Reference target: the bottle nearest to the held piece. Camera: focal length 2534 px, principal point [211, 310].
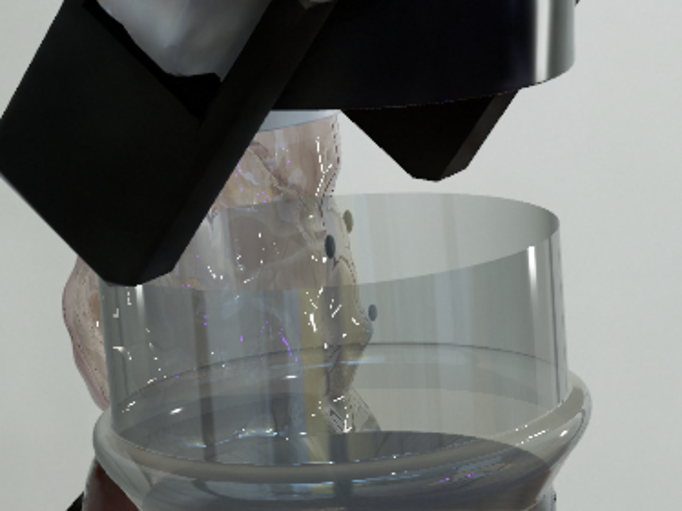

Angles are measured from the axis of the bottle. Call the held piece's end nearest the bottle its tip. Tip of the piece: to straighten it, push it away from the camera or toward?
Toward
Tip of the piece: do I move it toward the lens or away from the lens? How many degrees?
Toward the lens, 2°
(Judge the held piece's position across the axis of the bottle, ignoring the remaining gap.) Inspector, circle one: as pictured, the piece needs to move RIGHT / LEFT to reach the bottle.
Left
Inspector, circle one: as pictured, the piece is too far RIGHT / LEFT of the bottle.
Right
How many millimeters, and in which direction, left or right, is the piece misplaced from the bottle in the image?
1 mm, right
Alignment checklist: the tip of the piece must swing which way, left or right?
right
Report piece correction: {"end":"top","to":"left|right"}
{"end":"top","to":"left"}
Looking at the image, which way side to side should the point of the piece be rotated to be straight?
Right
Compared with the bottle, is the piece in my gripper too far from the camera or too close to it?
It's too far from the camera.
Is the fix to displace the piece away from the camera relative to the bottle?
No
